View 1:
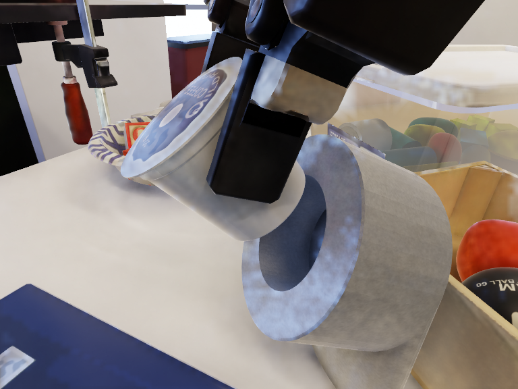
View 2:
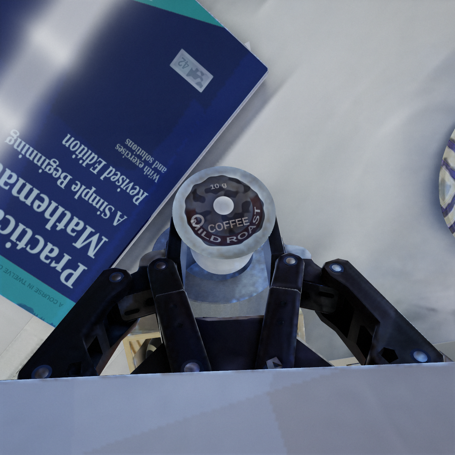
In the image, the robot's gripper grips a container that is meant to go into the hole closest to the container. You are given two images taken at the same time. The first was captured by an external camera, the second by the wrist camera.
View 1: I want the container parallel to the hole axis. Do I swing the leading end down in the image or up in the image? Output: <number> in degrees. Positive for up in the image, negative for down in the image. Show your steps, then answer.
Leading end at (264, 200)
30 mm back along its center line: (211, 146)
If it were straight, that would be at (189, 177)
The difference has a component of 34.4 px up in the image
At about 2.94 px/mm, that's 34.4 / 2.94 = 11.7 mm
Its rear end leans asin(11.7 / 30) = 23° that way, so its leading end points down in the image
So: +23

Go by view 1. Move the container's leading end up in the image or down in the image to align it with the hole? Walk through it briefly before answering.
Leading end at (264, 200), hole at (288, 230)
Gap along the axis ≈ 14.1 mm
Pushed straight in, it lands at (294, 210)
Its miss has a component of 21.5 px up in the image
Scale that way ≈ 2.52 px/mm
Offset = 21.5 / 2.52 = 8.5 mm
So: down

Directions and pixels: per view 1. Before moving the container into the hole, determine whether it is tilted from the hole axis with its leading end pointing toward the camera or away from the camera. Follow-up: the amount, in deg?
away, 12°
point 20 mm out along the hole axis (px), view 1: (243, 218)
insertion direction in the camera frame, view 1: [0.87, 0.28, 0.42]
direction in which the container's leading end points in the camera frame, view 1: [0.59, 0.61, 0.53]
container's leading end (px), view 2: (221, 244)
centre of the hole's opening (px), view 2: (216, 252)
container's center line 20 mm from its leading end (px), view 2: (222, 231)
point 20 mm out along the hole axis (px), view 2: (216, 228)
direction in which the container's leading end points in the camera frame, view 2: [-0.04, 0.41, 0.91]
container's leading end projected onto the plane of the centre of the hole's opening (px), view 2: (221, 261)
